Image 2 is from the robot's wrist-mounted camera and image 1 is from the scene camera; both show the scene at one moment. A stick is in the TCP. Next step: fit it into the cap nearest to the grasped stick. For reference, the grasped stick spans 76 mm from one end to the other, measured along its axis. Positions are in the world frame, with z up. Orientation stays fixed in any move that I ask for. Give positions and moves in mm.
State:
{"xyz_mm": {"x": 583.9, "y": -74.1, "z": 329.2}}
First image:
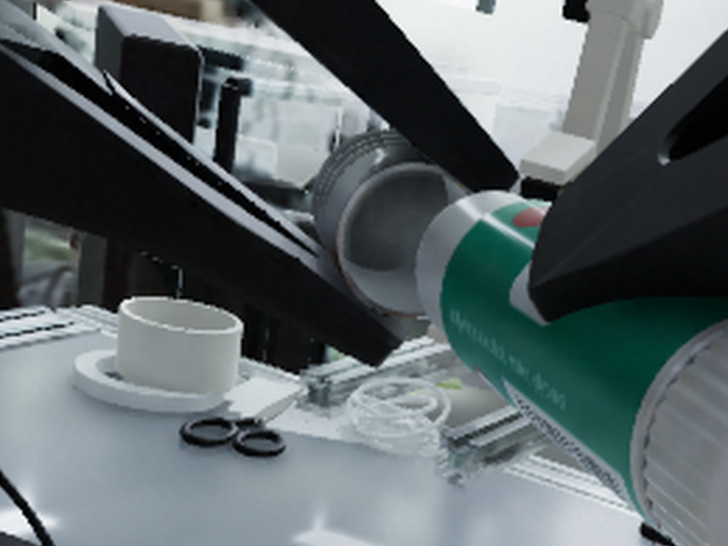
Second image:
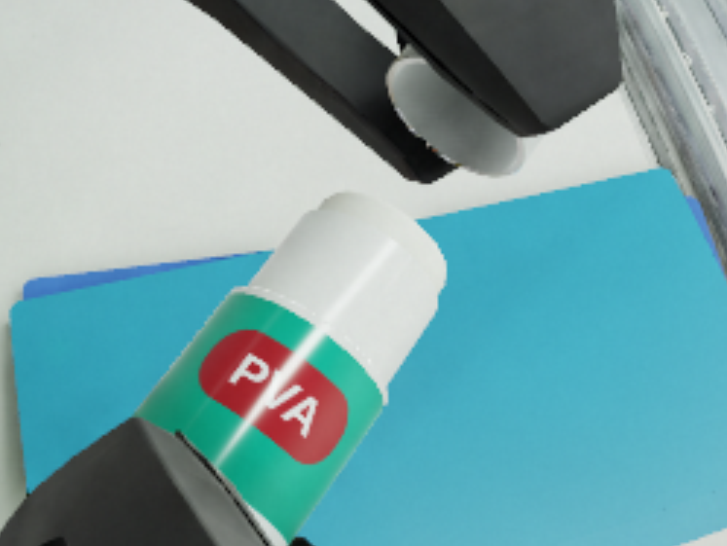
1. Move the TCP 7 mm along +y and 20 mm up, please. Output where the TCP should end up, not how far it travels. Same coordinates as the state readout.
{"x": 583.9, "y": -67.1, "z": 349.2}
